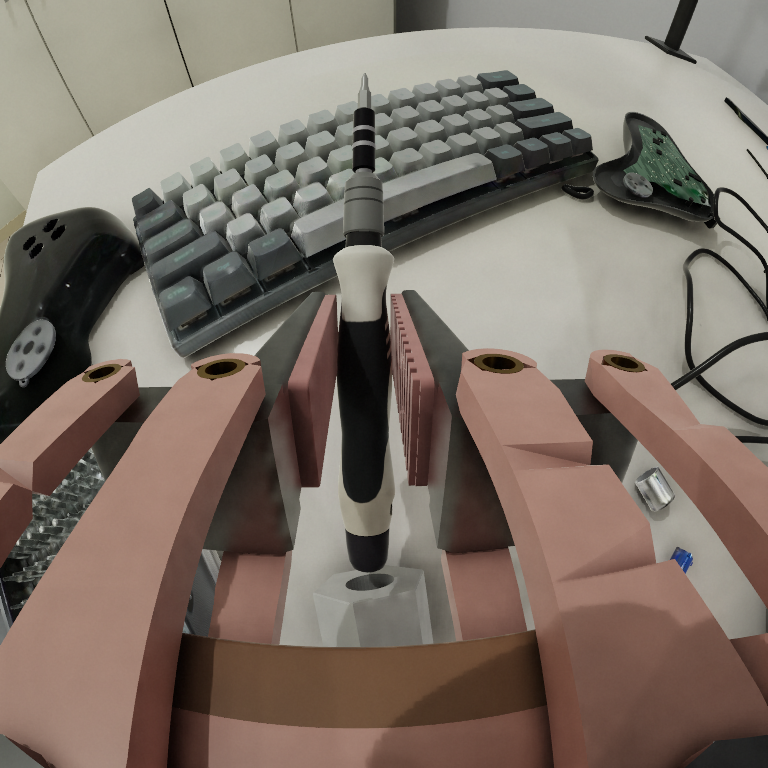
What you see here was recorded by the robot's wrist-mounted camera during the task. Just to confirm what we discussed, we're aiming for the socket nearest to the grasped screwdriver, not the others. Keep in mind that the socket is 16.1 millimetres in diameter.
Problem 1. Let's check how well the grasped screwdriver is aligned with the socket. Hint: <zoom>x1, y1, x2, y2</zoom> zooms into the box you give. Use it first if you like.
<zoom>260, 410, 480, 630</zoom>
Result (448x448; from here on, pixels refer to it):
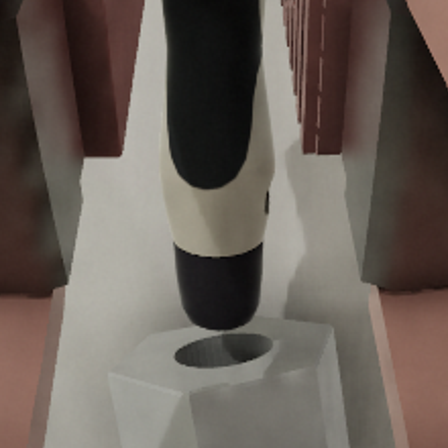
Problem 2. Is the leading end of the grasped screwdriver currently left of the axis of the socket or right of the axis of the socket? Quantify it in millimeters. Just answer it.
0 mm
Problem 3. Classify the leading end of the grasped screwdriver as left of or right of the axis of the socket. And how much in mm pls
0 mm
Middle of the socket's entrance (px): [223, 349]
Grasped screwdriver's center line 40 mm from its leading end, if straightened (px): [183, 65]
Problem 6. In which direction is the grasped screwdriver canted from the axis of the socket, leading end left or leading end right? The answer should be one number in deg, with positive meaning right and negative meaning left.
-6
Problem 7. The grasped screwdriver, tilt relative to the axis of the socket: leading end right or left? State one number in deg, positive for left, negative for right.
+6
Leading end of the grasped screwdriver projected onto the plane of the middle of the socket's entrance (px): [226, 353]
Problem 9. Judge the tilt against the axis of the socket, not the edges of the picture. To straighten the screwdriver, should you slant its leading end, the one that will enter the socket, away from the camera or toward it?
toward
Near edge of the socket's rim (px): [226, 366]
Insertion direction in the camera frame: [0.14, 0.98, -0.16]
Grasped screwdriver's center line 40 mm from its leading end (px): [215, 72]
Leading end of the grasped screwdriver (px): [220, 319]
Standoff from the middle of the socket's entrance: 6 mm
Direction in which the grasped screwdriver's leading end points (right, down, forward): [0.01, 0.99, 0.11]
